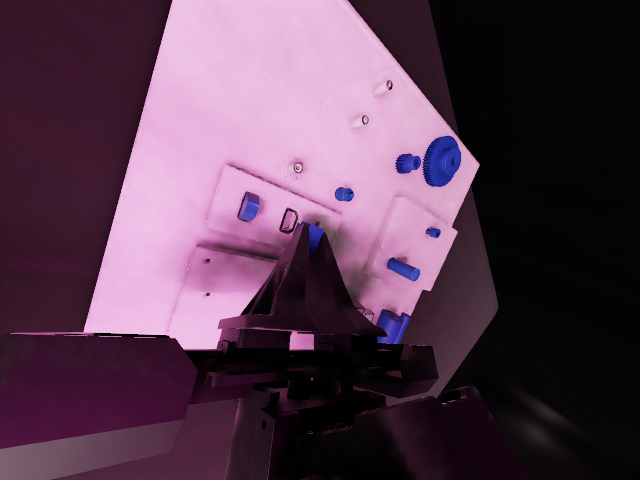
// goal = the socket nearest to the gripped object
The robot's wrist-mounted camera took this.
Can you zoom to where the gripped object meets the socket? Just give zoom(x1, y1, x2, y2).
zoom(250, 190, 350, 290)
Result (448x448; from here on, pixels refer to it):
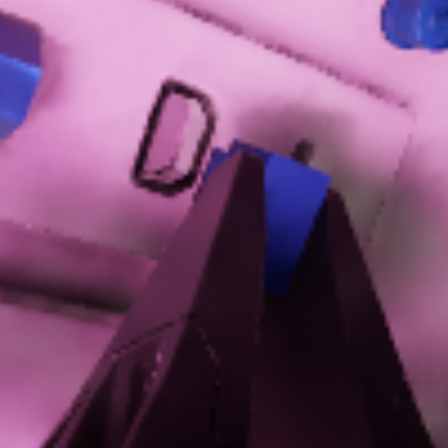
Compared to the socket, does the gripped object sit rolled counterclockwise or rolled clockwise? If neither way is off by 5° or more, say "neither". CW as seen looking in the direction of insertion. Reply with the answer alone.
neither
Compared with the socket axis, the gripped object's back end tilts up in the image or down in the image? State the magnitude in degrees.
3° up
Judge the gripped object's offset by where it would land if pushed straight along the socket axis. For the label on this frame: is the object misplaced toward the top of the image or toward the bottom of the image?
Bottom
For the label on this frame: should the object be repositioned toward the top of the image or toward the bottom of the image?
Top
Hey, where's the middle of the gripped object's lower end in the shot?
(215, 194)
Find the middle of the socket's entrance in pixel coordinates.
(176, 141)
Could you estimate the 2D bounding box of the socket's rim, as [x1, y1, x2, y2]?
[141, 94, 206, 185]
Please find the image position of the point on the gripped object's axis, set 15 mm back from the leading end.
(248, 210)
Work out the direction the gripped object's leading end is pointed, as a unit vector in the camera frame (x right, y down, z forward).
[-0.48, -0.22, 0.85]
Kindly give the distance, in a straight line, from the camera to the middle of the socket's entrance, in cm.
17.6 cm
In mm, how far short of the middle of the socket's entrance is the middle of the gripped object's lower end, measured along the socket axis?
19.4 mm
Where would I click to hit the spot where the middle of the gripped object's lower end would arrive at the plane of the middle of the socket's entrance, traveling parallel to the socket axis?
(181, 172)
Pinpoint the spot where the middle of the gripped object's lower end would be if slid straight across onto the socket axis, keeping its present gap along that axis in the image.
(210, 161)
